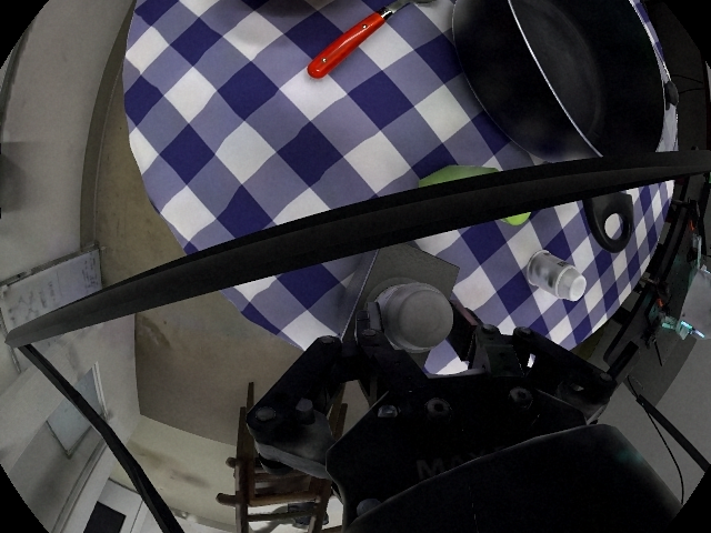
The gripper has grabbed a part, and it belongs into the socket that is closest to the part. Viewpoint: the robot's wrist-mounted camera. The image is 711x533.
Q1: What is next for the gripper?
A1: Tilt the part's tail end 5 degrees to the right, pivoting on its leading end. Move the part 2.2 mm to the right. Then push it straight in.
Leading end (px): (402, 315)
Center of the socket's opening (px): (400, 315)
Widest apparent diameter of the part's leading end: 63 px
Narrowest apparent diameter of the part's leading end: 61 px
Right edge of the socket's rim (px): (429, 314)
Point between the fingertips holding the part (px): (411, 314)
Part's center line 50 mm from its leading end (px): (417, 317)
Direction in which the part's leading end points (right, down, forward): [0.00, 0.15, 0.99]
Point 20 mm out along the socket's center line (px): (408, 316)
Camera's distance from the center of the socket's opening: 21.8 cm
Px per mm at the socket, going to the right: 1.2
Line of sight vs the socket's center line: 15 degrees
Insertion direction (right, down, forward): [-0.10, 0.13, 0.99]
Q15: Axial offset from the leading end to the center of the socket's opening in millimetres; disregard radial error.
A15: Can't tell exactly when looking along the axis: probably 10 to 33 mm. A look from the side would settle it.
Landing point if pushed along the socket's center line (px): (398, 315)
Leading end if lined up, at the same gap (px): (405, 315)
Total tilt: 5 degrees
